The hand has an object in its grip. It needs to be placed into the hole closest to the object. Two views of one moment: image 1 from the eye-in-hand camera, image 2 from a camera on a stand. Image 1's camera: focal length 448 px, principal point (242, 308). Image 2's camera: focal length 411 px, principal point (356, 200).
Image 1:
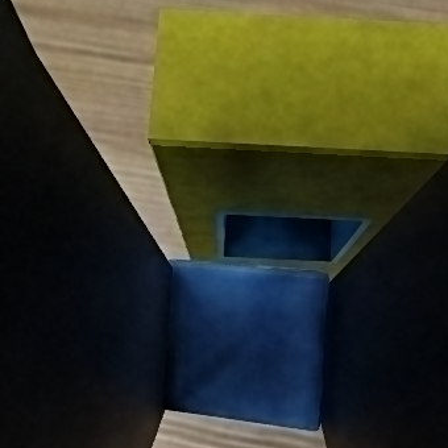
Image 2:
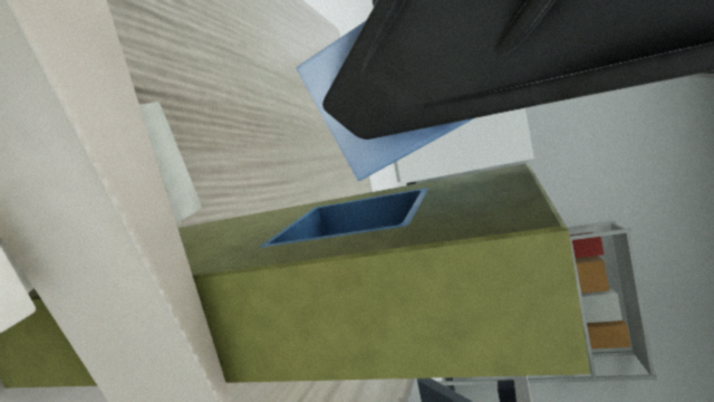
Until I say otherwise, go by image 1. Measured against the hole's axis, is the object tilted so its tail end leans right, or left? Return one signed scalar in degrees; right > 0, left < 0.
-2
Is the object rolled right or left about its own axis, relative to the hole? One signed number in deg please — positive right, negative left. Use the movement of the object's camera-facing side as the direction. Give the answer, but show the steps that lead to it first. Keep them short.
Across its leading end, its midline runs from (185, 259) to (327, 270)
Matched to the hole, that would run from (182, 259) to (326, 270)
So it's rolled about 8° left
=> -8
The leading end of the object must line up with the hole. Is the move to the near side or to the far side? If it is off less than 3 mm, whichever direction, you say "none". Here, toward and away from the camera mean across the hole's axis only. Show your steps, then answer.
Image 1: leading end at (254, 264), hole at (284, 241)
Image 2: leading end at (420, 146), hole at (351, 214)
Let g be the gap along the axis, d the offset away from image 1's camera, and s the offset to the right in image 1
s ≈ -6.5 mm
In image 1 it looks 4.9 mm out along the axis: 0.95 g + 0.33 d + 0.01 s = 4.9
In image 2 it looks 20.5 mm across the axis (right is positive): -0.95 d - 0.3 s = 20.5
Solving: g = 12.0 mm, d = -19.5 mm
=> Far side
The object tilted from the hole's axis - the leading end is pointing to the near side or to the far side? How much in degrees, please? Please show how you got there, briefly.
If it were straight, the object would be seen about 74° from end-on
It's seen about 90° from end-on
Its tail end leans 90 - 74 = 16° to the far side, so its leading end points to the near side
=> 16° to the near side
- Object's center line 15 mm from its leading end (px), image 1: (249, 336)
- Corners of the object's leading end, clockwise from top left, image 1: (161, 257), (331, 270), (325, 270), (202, 261)
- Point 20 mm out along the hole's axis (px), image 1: (281, 319)
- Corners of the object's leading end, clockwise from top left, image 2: (356, 183), (374, 170), (472, 117), (488, 112)
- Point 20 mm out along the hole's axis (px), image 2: (331, 134)
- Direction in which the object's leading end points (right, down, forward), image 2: [0.48, 0.88, 0.06]
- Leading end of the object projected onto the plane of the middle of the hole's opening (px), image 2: (430, 194)
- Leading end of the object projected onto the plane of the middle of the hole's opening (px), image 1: (257, 210)
